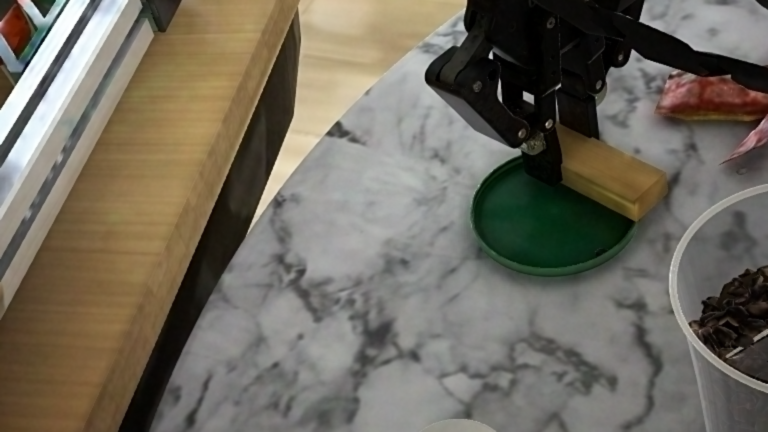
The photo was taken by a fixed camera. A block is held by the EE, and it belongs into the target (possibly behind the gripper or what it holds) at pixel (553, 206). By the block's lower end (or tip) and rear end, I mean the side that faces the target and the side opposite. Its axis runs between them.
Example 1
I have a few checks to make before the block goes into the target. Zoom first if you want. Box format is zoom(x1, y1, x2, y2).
zoom(350, 20, 760, 430)
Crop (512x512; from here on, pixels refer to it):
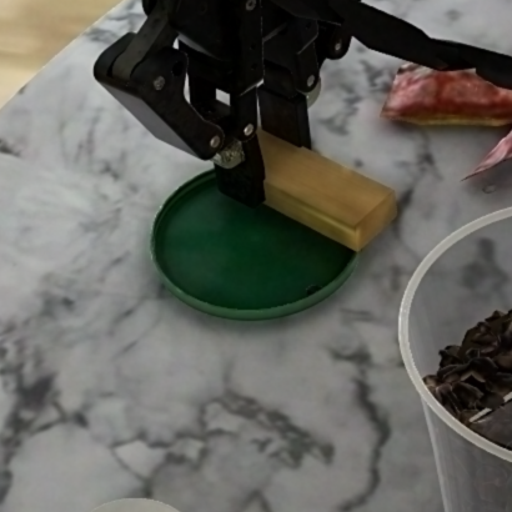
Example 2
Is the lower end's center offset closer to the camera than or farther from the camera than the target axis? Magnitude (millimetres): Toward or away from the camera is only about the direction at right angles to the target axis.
farther, 14.3 mm
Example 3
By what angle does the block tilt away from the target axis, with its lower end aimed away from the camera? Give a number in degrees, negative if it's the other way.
-1
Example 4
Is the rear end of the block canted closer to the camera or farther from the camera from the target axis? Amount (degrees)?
farther, 1 deg
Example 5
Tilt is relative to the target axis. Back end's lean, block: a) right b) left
b
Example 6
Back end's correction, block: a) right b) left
a
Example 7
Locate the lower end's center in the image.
[304, 197]
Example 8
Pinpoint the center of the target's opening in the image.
[254, 232]
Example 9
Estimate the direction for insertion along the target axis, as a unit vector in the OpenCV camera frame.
[0.19, 0.68, 0.71]
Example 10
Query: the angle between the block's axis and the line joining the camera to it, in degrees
47 deg
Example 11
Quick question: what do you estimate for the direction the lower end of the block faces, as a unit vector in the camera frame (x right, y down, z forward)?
[0.22, 0.70, 0.68]
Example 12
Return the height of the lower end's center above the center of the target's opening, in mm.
2.8 mm
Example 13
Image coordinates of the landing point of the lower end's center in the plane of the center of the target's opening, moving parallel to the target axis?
[304, 202]
